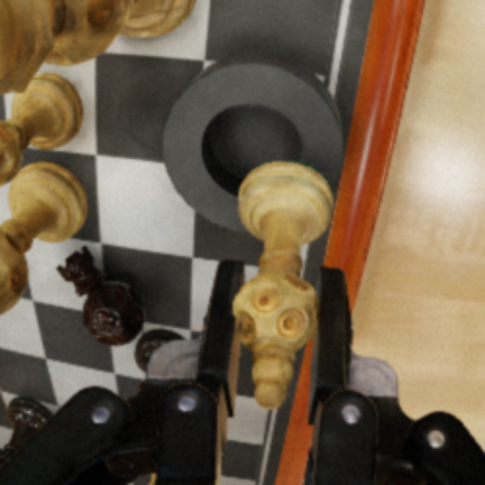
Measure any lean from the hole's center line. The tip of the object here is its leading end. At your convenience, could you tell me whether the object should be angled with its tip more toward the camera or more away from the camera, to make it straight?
Away
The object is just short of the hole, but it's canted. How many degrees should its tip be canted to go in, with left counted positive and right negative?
-3°
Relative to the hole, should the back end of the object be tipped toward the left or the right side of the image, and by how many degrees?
Toward the left side, 3 degrees
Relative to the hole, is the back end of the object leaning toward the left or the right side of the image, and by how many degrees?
Toward the right side, 3 degrees
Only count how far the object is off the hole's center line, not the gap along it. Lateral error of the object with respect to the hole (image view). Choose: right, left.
Right
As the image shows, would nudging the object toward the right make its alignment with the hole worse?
Yes
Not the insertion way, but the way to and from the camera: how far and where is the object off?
7.6 mm too far from the camera
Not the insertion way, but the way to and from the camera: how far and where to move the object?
7.6 mm closer to the camera
